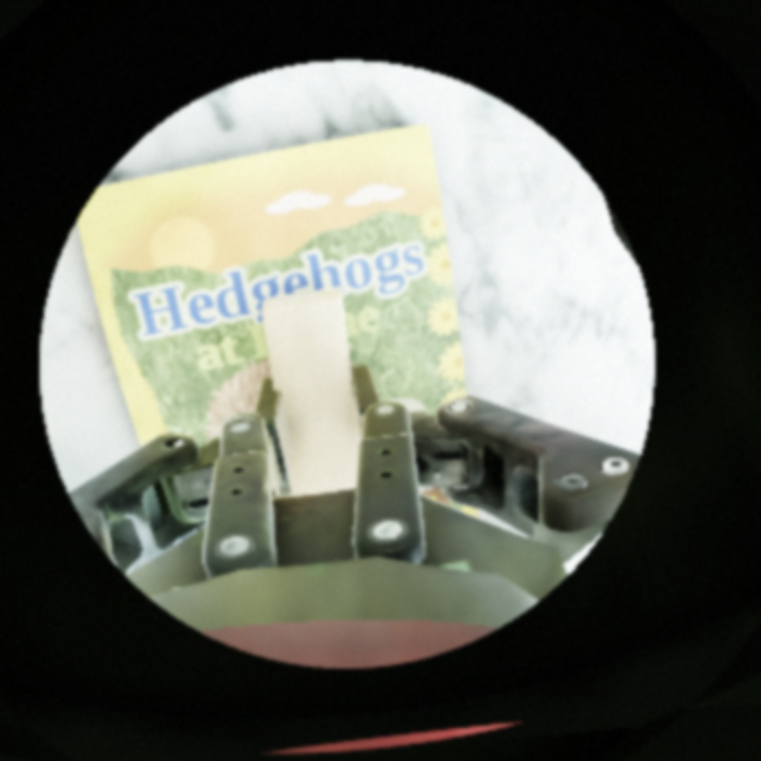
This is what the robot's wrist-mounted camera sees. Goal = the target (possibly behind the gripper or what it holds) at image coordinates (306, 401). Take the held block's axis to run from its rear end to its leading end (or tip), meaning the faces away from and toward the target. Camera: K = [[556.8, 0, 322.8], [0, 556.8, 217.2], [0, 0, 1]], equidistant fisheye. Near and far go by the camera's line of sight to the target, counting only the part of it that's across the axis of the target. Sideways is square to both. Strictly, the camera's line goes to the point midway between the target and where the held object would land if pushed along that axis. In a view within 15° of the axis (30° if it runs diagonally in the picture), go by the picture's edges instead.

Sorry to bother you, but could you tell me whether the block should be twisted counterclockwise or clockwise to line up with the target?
Counterclockwise
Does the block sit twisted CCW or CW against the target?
It sits twisted 3.6° CW.
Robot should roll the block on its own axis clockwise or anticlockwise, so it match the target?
anticlockwise
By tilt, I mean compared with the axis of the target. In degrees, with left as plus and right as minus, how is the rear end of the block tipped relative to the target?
+10.9°
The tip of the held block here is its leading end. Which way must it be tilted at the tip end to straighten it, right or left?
left
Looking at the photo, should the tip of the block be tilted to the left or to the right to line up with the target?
To the left.
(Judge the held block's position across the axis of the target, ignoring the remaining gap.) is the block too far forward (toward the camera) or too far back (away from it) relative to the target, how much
too far forward, 7.1 mm
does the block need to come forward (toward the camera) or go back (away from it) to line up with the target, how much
back, 7.1 mm
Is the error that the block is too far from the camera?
No
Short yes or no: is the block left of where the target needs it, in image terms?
No
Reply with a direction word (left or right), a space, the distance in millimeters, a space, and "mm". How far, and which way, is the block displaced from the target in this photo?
right 4.5 mm
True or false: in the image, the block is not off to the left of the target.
True
